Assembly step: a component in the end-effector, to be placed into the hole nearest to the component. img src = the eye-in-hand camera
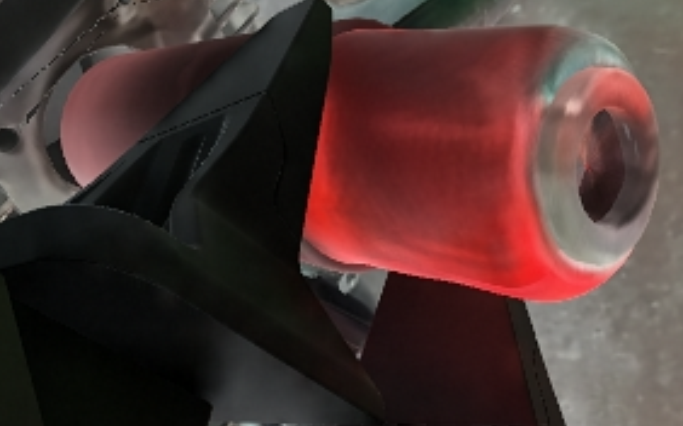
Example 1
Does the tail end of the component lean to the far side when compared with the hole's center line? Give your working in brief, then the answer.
Leading end at (135, 129)
50 mm back along its center line: (228, 135)
If it were straight, that would be at (241, 166)
The difference has a component of 20.4 px to the near side
At about 3.1 px/mm, that's 20.4 / 3.1 = 6.6 mm
Its tail end leans asin(6.6 / 50) = 8° that way, so its leading end points to the far side
=> no
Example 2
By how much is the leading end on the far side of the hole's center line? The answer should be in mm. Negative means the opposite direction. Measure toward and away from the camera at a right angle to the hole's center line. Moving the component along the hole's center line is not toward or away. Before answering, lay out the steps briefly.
Leading end at (135, 129), hole at (119, 123)
Gap along the axis ≈ 9.3 mm
Pushed straight in, it lands at (120, 124)
Its miss has a component of 1.5 px to the far side
Scale that way ≈ 2.79 px/mm
Offset = 1.5 / 2.79 = 0.5 mm
=> 0.5
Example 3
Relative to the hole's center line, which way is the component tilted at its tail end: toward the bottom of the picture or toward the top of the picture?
up
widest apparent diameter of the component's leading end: 153 px
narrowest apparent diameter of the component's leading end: 140 px
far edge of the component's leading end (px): (198, 150)
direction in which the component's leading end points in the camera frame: [-0.59, 0.02, 0.80]
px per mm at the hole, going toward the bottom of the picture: 3.2
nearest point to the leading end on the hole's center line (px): (134, 129)
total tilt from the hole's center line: 10°
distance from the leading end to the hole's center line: 0.5 mm
